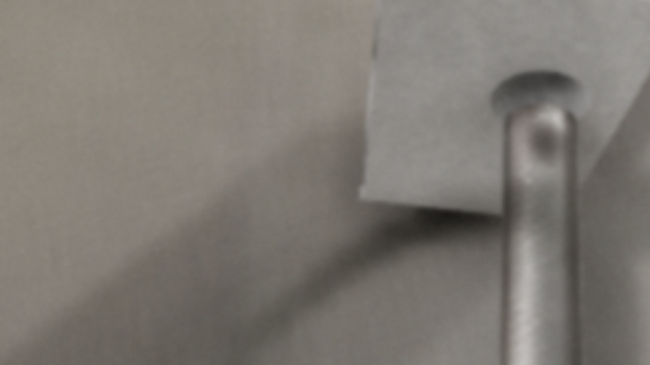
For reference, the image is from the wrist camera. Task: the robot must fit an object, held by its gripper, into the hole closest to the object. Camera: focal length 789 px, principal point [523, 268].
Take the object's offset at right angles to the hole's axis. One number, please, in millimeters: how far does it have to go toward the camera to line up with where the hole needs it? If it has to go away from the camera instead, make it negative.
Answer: -3.2 mm
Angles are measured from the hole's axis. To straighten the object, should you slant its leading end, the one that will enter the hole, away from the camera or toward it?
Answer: away
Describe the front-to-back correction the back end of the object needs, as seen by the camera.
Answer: Leaning toward the camera
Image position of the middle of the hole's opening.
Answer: [540, 102]
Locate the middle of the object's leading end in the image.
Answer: [540, 121]
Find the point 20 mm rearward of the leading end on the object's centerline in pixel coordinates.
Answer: [541, 246]
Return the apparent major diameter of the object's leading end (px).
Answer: 74
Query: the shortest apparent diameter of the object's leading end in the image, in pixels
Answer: 40
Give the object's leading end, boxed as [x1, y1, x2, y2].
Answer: [503, 100, 577, 139]
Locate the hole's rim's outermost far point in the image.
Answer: [540, 130]
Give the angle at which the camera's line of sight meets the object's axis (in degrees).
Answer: 58
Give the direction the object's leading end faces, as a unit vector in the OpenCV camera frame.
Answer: [0.00, -0.93, 0.36]
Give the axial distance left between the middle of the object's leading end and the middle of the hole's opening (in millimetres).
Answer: 5.6
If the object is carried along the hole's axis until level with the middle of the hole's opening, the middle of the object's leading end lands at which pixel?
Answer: [540, 89]
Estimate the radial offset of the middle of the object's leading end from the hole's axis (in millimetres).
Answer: 3.2
